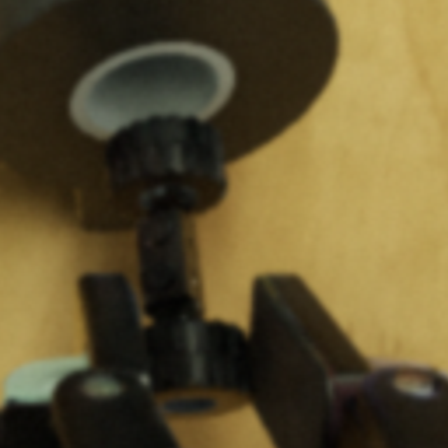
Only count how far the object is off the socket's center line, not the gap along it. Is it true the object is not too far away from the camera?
No
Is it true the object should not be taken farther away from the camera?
Yes
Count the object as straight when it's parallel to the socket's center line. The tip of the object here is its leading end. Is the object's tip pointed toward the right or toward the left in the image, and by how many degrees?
Toward the right, 5.8°
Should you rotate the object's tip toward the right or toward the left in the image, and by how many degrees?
Toward the left, 5.8°
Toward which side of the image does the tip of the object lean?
Right
